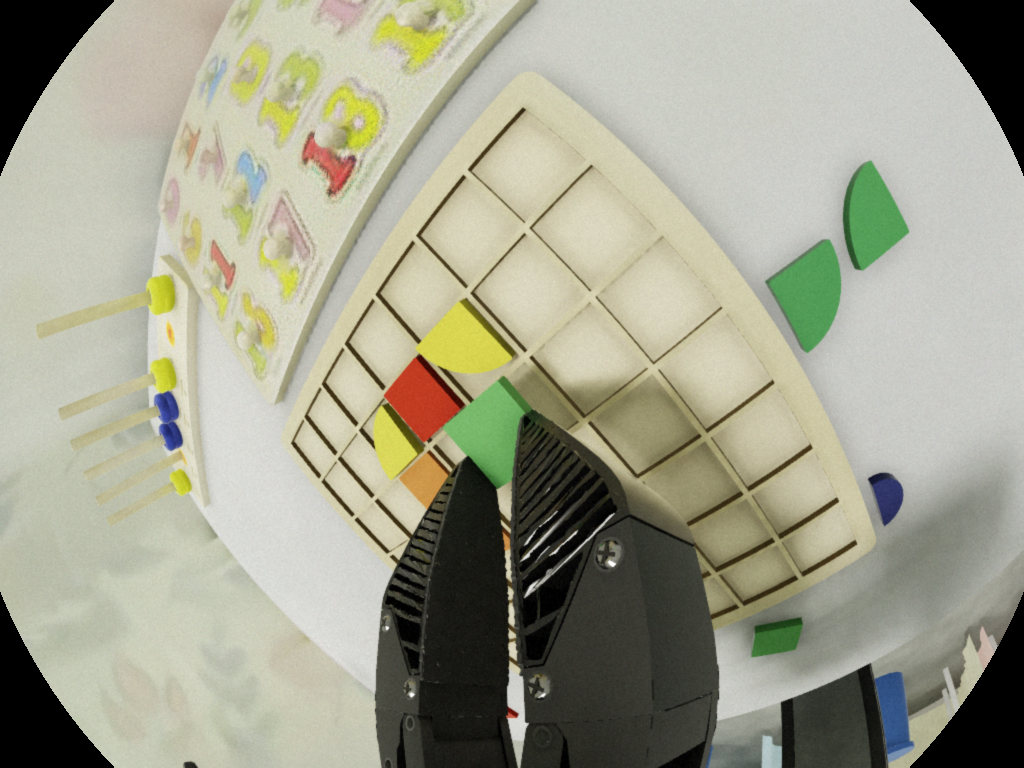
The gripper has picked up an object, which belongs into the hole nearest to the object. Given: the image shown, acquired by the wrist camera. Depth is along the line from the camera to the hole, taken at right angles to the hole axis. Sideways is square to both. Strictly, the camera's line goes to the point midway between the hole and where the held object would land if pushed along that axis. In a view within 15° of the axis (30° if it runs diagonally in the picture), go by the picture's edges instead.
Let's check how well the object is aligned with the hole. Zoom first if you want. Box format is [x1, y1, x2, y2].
[390, 280, 620, 510]
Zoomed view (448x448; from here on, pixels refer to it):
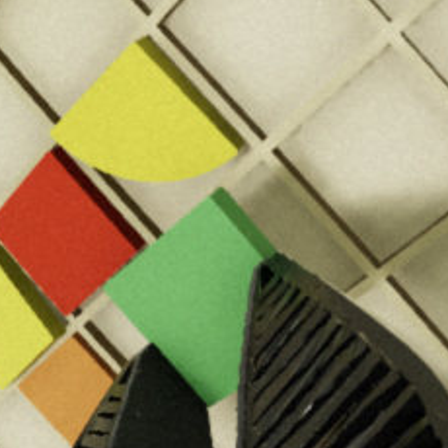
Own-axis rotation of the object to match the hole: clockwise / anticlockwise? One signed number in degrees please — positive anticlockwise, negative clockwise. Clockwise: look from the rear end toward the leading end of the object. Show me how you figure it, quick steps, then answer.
Across its leading end, its midline runs from (165, 232) to (273, 358)
Matched to the hole, that would run from (163, 234) to (275, 356)
So it's rolled about 2° clockwise
Final answer: +2
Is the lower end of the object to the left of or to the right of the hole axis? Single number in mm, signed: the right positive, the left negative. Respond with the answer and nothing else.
-1.9
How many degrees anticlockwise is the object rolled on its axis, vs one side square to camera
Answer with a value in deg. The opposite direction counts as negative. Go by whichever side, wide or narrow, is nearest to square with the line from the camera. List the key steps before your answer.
Across its leading end, its midline runs from (165, 232) to (273, 358)
Square to the camera, that would run from (155, 242) to (284, 349)
So it's rolled about 11° clockwise
Final answer: -11
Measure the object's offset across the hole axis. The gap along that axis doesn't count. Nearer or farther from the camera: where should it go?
farther
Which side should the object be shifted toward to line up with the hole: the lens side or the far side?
the far side
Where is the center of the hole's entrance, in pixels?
(262, 262)
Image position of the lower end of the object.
(219, 296)
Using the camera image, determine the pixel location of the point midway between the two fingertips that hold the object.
(226, 309)
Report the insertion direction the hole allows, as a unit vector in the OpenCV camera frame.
[0.35, -0.34, 0.87]
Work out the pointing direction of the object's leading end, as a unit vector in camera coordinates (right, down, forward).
[0.34, -0.33, 0.88]
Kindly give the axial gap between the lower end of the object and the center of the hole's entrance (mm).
20.2 mm
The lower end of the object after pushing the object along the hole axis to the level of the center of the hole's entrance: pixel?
(261, 247)
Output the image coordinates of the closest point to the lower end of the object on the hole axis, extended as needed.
(221, 313)
